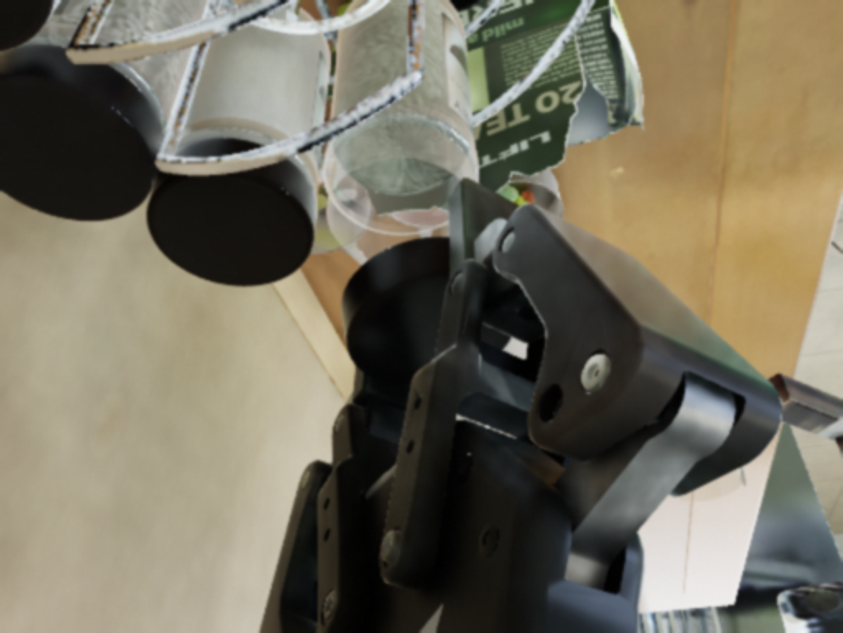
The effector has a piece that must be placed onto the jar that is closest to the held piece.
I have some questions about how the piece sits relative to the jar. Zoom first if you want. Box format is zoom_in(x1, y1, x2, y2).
zoom_in(280, 10, 690, 420)
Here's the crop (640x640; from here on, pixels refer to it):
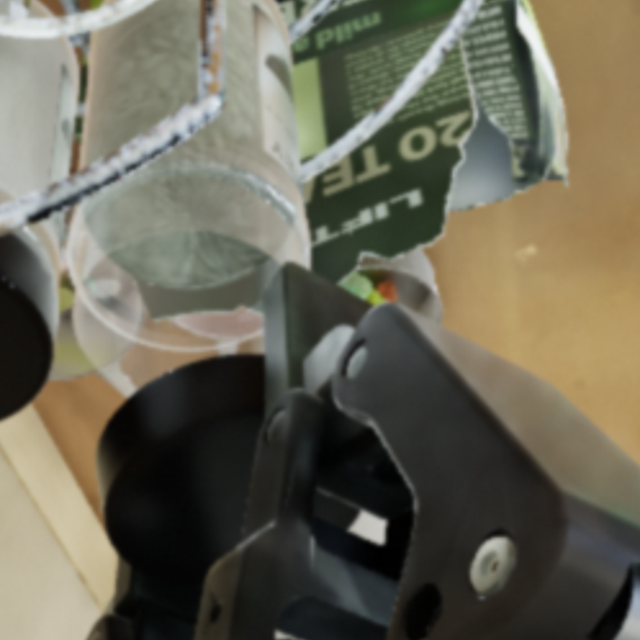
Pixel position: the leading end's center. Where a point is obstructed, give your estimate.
(226, 451)
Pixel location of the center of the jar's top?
(189, 268)
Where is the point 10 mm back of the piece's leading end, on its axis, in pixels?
(237, 495)
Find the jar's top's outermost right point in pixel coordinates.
(311, 267)
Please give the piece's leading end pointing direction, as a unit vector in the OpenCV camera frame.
[-0.18, -0.74, 0.65]
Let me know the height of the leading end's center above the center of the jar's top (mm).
33.2 mm
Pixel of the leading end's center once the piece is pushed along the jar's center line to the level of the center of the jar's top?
(223, 316)
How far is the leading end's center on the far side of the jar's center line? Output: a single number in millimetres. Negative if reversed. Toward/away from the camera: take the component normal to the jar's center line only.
11.9
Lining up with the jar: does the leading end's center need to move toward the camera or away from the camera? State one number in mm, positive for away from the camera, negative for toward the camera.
-11.9
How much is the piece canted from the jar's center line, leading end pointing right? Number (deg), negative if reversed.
-10
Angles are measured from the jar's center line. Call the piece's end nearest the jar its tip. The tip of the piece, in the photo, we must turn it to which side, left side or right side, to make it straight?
right
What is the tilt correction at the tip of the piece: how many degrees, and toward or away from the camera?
2° toward the camera
